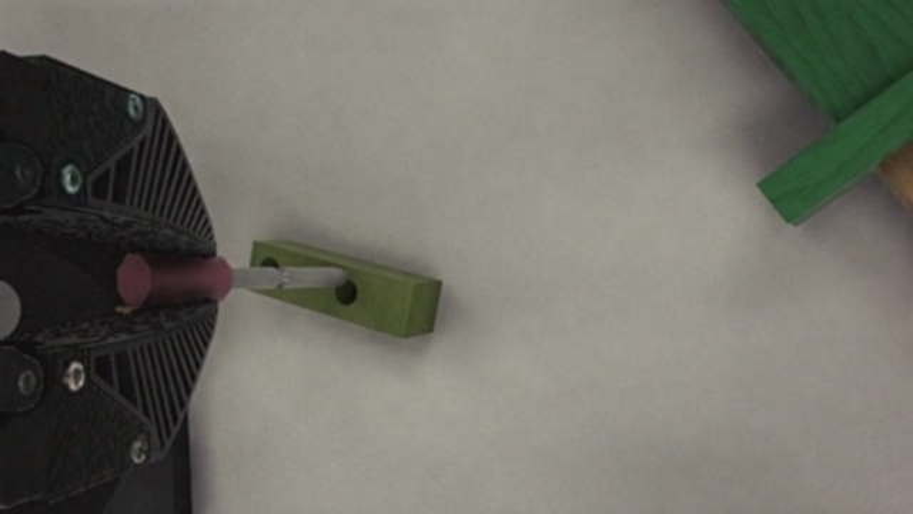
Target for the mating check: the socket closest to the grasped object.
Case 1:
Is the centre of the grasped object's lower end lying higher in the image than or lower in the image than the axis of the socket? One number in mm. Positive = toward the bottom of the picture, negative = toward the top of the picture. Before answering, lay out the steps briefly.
Leading end at [345, 277], socket at [346, 292]
Gap along the axis ≈ 0.5 mm
Pushed straight in, it lands at [345, 276]
Its miss has a component of 15.3 px toward the top of the picture
Scale that way ≈ 3.04 px/mm
Offset = 15.3 / 3.04 = 5.0 mm
=> -5.0

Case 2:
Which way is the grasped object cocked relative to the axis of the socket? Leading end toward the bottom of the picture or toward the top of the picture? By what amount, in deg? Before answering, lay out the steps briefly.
Leading end at [345, 277]
50 mm back along its center line: [231, 278]
If it were straight, that would be at [238, 284]
The difference has a component of 6.7 px toward the top of the picture
At about 3.69 px/mm, that's 6.7 / 3.69 = 1.8 mm
Its back end leans asin(1.8 / 50) = 2° that way, so its leading end points toward the bottom of the picture
=> 2° down

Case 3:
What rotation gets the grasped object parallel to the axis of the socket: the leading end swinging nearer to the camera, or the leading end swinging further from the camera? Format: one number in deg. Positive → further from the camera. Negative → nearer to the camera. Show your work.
Leading end at [345, 277]
50 mm back along its center line: [231, 278]
If it were straight, that would be at [238, 284]
The difference has a component of 6.8 px further from the camera
At about 2.81 px/mm, that's 6.8 / 2.81 = 2.4 mm
Its back end leans asin(2.4 / 50) = 3° that way, so its leading end points nearer to the camera
=> 3
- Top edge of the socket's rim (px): [344, 278]
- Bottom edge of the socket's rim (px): [347, 305]
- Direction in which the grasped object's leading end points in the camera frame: [0.49, 0.01, 0.87]
